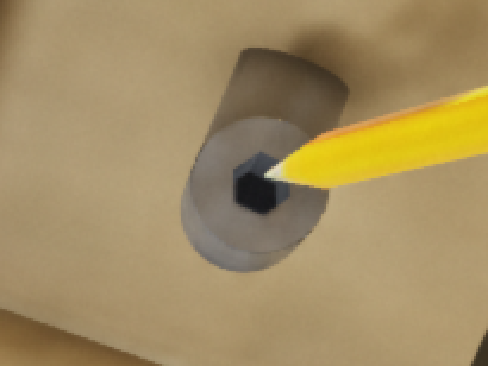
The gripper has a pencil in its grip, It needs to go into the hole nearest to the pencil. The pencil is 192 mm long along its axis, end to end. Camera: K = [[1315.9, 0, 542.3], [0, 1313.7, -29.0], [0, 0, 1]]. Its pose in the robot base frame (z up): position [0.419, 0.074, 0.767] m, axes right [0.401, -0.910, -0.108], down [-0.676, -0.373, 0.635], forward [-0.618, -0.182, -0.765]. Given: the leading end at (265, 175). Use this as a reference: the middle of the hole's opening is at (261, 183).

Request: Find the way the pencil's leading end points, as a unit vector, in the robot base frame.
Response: [-0.87, 0.33, -0.37]
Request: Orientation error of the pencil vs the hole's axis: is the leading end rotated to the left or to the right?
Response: left
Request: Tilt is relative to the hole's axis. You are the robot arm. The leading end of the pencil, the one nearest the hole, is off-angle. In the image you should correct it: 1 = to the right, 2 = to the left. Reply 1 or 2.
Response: 1
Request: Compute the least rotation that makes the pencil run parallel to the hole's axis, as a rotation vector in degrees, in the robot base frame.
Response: [-8, -1, 17]
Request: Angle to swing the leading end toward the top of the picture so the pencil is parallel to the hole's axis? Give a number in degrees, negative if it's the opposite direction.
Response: -4
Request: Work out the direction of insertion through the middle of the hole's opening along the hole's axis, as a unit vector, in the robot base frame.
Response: [-0.91, 0.00, -0.41]
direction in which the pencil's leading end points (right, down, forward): [-0.60, 0.23, 0.76]
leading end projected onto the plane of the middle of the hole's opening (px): (260, 183)
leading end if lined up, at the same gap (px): (266, 175)
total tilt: 19 degrees
